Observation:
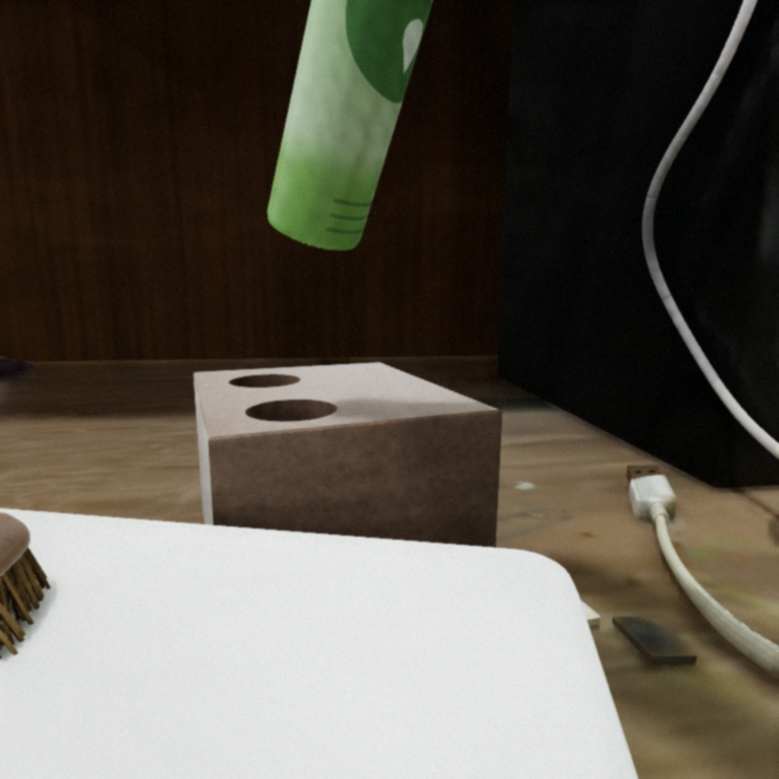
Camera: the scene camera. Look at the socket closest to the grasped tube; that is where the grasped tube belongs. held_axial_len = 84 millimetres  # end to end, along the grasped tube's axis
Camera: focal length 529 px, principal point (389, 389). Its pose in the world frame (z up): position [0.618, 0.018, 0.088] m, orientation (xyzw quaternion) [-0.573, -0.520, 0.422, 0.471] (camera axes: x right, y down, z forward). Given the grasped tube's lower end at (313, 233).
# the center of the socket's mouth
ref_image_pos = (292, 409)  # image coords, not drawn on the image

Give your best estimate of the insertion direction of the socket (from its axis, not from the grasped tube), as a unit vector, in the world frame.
[0.00, 0.00, -1.00]

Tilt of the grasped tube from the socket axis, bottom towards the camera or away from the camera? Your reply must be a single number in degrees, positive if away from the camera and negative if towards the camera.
22.6

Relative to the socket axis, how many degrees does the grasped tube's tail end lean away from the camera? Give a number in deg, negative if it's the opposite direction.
-22.6

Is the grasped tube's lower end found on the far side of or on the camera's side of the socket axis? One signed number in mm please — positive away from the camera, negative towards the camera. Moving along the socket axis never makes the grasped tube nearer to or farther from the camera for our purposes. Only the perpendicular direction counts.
-7.0

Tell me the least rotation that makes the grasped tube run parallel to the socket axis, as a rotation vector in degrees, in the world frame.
[16, -21, 0]

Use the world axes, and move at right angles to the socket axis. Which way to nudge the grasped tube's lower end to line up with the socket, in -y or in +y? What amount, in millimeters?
-y, 5.8 mm

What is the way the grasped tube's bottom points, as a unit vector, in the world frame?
[-0.36, -0.27, -0.89]

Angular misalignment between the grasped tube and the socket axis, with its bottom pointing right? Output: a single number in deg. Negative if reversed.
-14.3

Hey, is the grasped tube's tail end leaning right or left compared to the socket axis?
Right

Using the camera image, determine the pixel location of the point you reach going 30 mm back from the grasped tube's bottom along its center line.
(353, 70)

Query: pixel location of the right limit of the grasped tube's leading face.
(358, 245)

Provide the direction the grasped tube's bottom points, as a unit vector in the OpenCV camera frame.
[-0.31, 0.81, 0.50]

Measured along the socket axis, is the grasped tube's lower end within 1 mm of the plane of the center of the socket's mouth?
No

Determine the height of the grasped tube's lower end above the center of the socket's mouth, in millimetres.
38.3 mm

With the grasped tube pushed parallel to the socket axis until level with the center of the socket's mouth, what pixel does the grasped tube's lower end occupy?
(316, 416)
